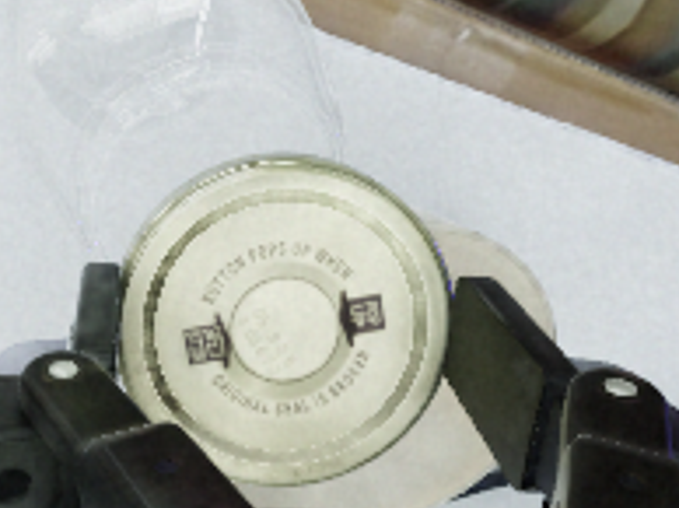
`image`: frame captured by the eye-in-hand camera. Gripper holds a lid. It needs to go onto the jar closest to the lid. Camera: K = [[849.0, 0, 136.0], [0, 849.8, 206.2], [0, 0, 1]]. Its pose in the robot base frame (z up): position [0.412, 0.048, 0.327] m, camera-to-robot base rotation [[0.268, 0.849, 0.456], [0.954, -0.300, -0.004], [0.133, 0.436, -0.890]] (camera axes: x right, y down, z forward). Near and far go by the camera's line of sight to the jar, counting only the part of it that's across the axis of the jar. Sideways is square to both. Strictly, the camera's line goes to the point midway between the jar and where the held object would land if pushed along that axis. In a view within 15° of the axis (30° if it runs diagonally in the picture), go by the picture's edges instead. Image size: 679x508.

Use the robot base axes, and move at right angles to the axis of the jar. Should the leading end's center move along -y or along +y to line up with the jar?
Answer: -y
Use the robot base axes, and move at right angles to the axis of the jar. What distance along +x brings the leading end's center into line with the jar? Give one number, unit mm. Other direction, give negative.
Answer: -18.9
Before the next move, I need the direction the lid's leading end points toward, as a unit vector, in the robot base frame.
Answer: [0.29, 0.04, -0.95]
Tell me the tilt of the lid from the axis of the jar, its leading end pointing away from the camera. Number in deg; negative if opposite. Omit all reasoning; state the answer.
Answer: 17
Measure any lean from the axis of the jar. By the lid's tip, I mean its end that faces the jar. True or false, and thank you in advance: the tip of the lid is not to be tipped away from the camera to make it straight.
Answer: True
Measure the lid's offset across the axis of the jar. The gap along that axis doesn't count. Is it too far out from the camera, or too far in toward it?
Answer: Too far out from the camera, 19.3 mm.
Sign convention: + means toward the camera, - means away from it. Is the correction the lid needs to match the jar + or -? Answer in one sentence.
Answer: The correction is +.
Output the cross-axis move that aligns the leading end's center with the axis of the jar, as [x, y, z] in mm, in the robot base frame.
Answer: [-18.9, -4.0, 0.0]
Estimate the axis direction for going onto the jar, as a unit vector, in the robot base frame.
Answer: [0.00, 0.00, -1.00]
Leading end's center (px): (276, 315)
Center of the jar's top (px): (220, 208)
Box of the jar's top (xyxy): [83, 75, 351, 323]
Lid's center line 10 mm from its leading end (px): (285, 330)
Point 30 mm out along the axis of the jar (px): (257, 282)
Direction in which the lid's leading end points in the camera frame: [-0.01, -0.18, 0.98]
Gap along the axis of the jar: 15.5 mm
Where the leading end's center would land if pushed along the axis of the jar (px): (256, 276)
